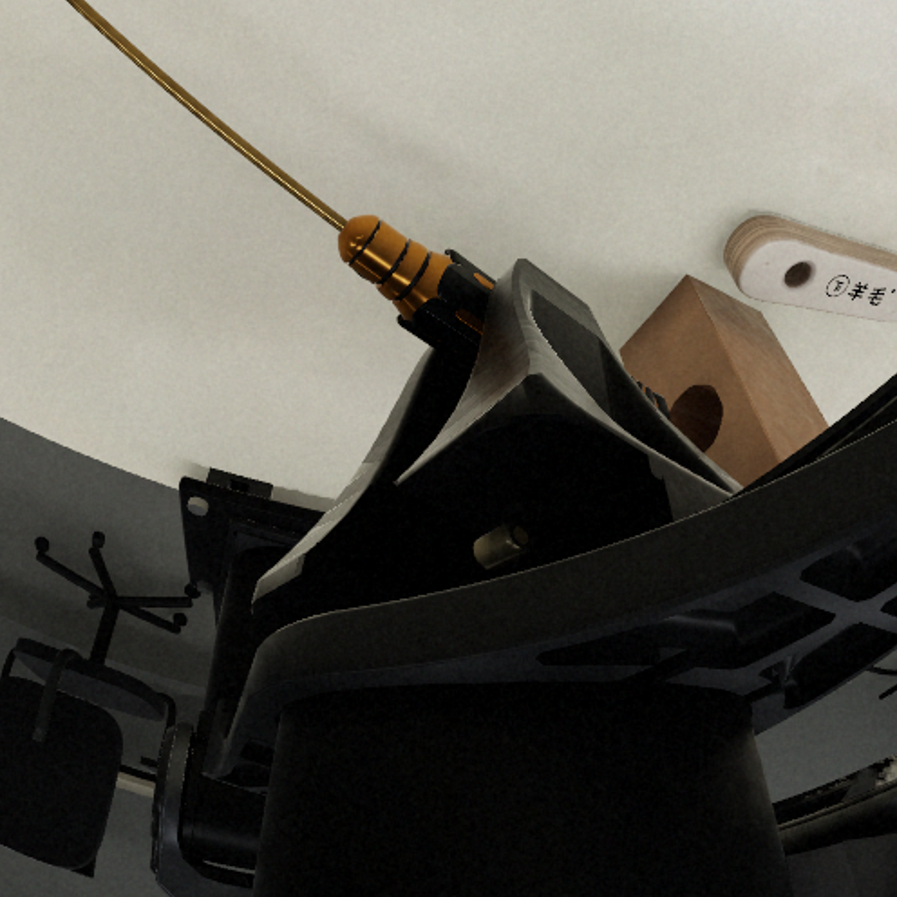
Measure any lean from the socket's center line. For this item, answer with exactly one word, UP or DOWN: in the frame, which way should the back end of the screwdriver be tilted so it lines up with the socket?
DOWN

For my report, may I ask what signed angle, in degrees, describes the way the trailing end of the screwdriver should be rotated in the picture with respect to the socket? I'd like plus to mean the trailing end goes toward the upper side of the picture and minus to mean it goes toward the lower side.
-10.6°

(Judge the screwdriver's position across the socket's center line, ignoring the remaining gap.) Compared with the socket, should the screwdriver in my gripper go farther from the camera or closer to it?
It should go farther from the camera.

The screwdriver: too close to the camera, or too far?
Too close

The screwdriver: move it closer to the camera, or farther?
Farther

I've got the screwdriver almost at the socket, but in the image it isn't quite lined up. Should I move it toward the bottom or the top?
top

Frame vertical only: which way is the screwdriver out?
Toward the bottom

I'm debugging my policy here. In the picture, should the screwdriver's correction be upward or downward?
Upward
